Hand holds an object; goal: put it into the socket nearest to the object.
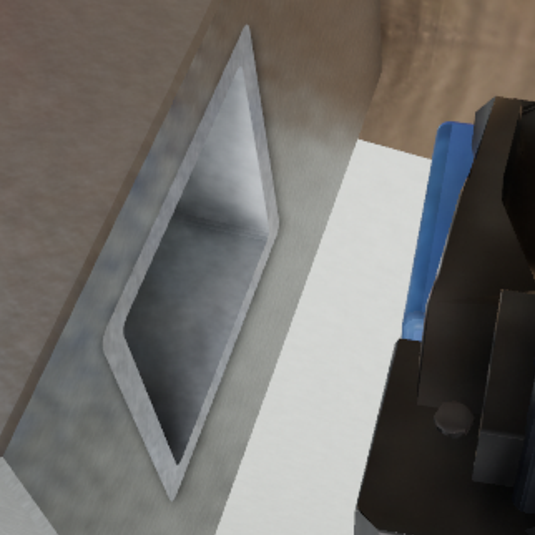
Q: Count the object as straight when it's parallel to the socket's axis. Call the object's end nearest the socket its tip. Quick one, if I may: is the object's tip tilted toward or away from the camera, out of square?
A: Toward
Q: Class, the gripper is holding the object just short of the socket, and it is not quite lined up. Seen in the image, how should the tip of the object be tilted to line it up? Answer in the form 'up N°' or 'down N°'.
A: up 5°
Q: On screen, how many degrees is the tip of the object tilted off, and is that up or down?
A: 5°, down
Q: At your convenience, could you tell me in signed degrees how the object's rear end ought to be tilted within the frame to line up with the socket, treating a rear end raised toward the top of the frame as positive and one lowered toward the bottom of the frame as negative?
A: -5°
